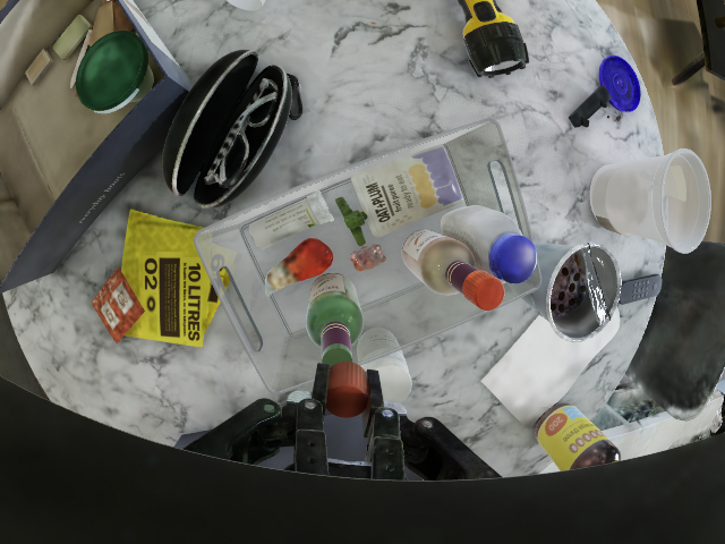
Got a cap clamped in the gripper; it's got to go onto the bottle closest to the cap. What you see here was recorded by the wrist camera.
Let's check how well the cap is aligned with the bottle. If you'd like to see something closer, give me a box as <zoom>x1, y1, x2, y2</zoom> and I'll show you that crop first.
<zoom>280, 280, 420, 420</zoom>
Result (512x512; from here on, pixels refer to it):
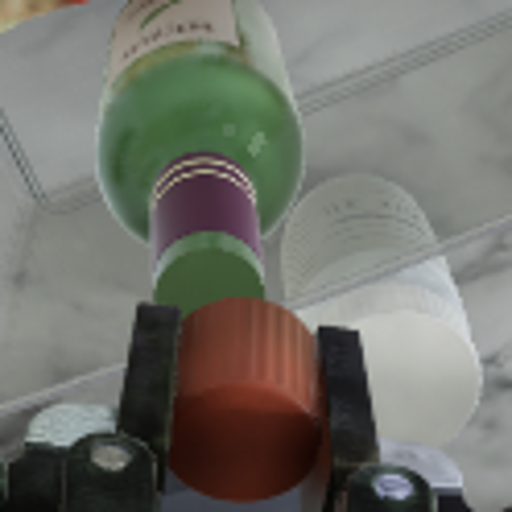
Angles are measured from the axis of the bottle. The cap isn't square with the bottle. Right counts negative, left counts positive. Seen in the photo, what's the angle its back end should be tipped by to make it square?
-4°
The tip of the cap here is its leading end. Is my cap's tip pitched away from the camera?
No.
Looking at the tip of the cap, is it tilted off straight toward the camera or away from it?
Toward
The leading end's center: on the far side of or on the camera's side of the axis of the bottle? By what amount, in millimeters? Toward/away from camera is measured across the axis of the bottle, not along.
6.5 mm to the camera's side
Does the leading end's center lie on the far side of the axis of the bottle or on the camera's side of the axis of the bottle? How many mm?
6.5 mm to the camera's side
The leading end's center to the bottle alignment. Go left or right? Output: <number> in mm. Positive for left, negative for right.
+4.6
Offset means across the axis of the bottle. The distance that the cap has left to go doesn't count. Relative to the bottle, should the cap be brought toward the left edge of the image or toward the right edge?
It should be brought toward the left edge.
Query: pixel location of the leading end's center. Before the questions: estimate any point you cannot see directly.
[242, 358]
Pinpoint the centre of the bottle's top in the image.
[209, 298]
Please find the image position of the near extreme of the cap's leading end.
[236, 296]
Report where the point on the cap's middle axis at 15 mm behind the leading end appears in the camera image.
[241, 418]
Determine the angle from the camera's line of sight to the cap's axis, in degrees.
36
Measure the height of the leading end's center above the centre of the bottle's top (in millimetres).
34.9
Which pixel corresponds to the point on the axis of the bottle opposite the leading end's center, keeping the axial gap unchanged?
[216, 396]
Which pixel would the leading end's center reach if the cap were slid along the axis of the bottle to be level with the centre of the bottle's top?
[232, 265]
